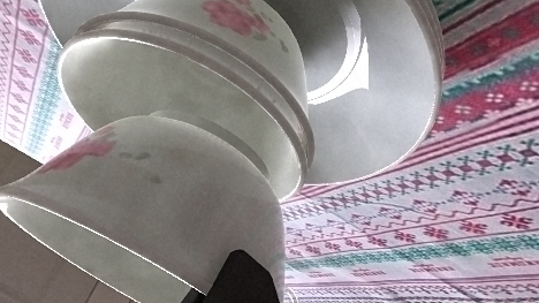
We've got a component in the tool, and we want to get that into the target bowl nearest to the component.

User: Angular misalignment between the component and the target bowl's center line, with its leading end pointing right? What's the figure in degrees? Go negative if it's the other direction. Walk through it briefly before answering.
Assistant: Leading end at (205, 155)
50 mm back along its center line: (140, 272)
If it were straight, that would be at (146, 274)
The difference has a component of 6.3 px left
At about 2.95 px/mm, that's 6.3 / 2.95 = 2.1 mm
Its back end leans asin(2.1 / 50) = 2° that way, so its leading end points right
=> 2
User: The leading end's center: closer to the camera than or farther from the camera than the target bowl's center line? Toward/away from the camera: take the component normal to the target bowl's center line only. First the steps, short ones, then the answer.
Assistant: Leading end at (205, 155), target bowl at (174, 135)
Gap along the axis ≈ 4.1 mm
Pushed straight in, it lands at (209, 146)
Its miss has a component of 5.9 px closer to the camera
Scale that way ≈ 1.12 px/mm
Offset = 5.9 / 1.12 = 5.3 mm
=> Closer
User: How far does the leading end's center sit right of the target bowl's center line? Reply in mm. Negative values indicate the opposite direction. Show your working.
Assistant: Leading end at (205, 155), target bowl at (174, 135)
Gap along the axis ≈ 4.1 mm
Pushed straight in, it lands at (209, 146)
Its miss has a component of 36.3 px right
Scale that way ≈ 2.51 px/mm
Offset = 36.3 / 2.51 = 14.5 mm
=> 14.5
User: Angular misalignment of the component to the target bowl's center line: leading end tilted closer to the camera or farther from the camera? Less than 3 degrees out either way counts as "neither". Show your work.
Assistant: Leading end at (205, 155)
50 mm back along its center line: (140, 272)
If it were straight, that would be at (146, 274)
The difference has a component of 0.7 px farther from the camera
At about 0.52 px/mm, that's 0.7 / 0.52 = 1.3 mm
Its back end leans asin(1.3 / 50) = 1° that way, so its leading end points closer to the camera
=> neither
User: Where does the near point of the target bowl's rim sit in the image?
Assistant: (203, 66)
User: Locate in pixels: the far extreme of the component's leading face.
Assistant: (192, 176)
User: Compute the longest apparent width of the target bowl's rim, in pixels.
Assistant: 259 px
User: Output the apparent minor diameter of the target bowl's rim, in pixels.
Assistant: 117 px
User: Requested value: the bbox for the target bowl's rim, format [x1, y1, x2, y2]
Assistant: [61, 39, 296, 202]
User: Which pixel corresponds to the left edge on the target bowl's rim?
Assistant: (61, 76)
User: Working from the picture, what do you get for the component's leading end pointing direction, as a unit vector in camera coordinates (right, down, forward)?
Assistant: [0.44, -0.78, 0.45]
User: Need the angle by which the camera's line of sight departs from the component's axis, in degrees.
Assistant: 66 degrees
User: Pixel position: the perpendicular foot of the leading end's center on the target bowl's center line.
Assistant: (170, 143)
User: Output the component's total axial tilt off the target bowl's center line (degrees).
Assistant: 3 degrees
